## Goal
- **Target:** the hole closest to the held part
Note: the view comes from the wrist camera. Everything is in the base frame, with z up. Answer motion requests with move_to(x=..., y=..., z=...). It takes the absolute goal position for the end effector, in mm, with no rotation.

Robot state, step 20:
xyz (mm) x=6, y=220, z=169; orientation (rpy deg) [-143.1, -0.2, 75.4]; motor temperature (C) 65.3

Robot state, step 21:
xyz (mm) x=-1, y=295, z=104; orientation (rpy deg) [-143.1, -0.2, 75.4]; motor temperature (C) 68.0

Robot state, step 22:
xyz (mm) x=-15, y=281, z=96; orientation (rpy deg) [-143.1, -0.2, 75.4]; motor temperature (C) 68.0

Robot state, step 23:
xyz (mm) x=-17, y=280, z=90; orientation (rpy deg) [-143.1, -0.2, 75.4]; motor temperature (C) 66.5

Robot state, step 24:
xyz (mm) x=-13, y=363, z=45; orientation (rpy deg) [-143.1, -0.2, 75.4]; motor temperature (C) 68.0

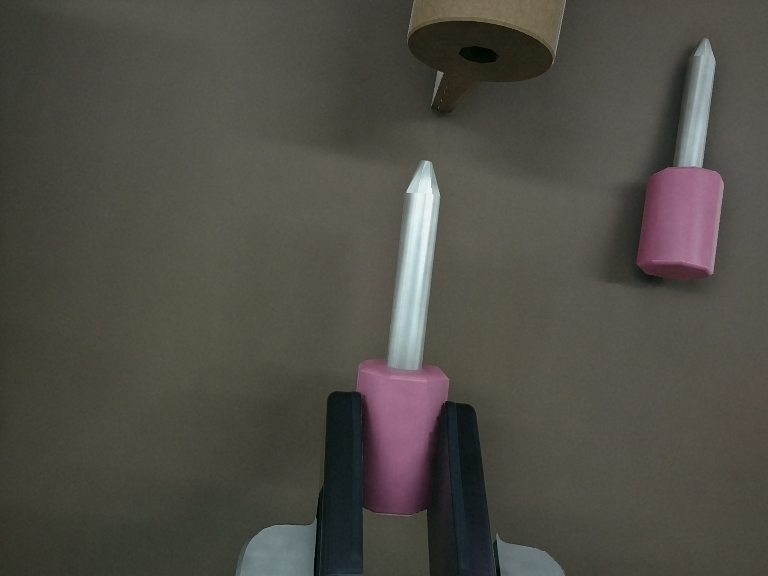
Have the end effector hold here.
move_to(x=-13, y=363, z=45)
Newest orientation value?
[-143.1, -0.2, 75.4]
